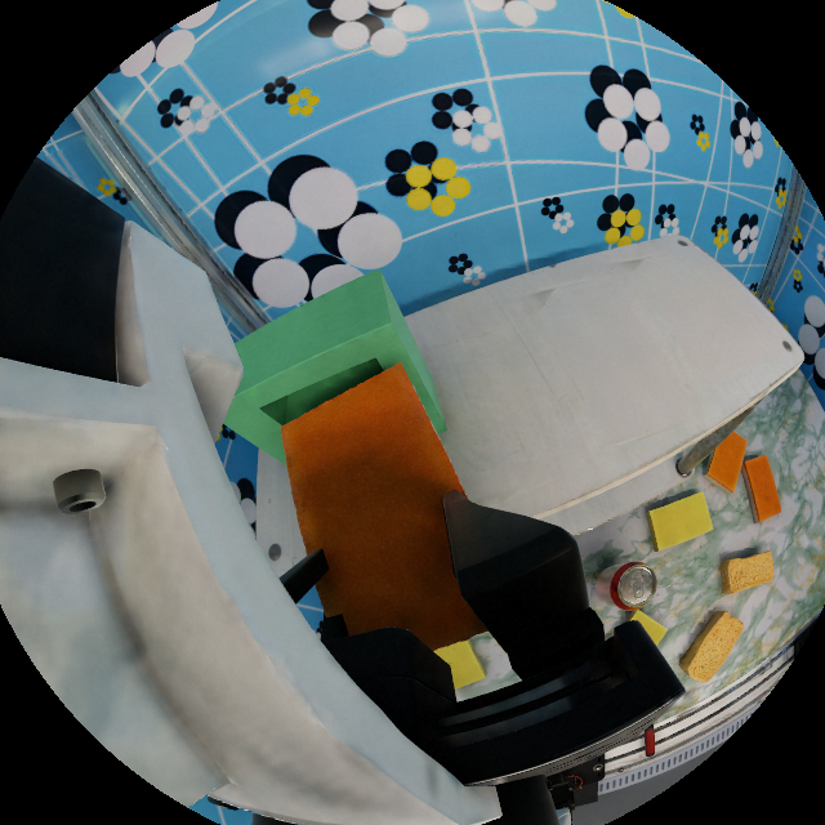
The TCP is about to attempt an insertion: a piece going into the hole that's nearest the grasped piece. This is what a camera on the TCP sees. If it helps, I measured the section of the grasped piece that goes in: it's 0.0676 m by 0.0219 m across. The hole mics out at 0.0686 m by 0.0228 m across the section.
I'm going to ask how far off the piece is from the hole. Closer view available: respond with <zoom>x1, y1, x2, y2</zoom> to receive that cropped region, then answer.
<zoom>140, 310, 600, 770</zoom>
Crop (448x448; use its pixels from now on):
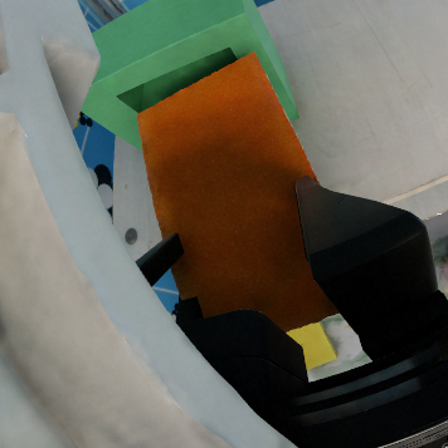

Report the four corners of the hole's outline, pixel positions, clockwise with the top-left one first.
(115, 96), (229, 46), (247, 74), (140, 116)

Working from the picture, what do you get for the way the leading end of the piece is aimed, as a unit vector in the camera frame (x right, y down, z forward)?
[-0.36, -0.80, 0.49]

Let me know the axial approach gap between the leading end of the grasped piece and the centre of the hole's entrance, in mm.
7.2

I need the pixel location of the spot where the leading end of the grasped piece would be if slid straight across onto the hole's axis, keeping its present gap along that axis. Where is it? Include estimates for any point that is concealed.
(179, 96)

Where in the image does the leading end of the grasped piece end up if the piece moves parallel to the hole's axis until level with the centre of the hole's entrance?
(200, 82)

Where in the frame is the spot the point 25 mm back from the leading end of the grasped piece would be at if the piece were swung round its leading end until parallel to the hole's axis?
(204, 136)

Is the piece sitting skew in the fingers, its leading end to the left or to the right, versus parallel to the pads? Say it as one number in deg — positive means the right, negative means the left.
0

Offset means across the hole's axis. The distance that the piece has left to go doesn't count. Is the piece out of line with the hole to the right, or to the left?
right

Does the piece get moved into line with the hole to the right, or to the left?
left

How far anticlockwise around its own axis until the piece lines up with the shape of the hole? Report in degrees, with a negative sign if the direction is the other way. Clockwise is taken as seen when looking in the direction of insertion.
1

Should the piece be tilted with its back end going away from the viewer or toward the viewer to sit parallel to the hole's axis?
Toward

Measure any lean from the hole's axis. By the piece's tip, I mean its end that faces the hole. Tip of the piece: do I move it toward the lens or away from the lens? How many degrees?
Away from the lens, 2°
